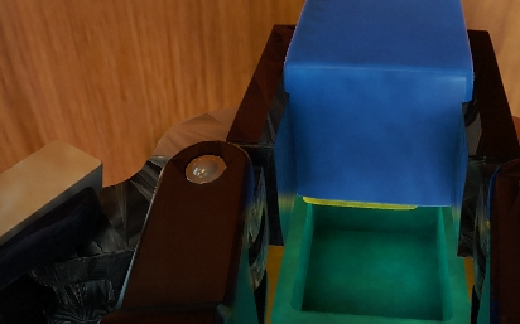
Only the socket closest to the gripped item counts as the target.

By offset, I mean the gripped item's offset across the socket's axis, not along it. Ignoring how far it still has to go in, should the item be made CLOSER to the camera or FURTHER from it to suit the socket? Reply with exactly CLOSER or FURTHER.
FURTHER

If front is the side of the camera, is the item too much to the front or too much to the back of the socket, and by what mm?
Too much to the front, 3 mm.
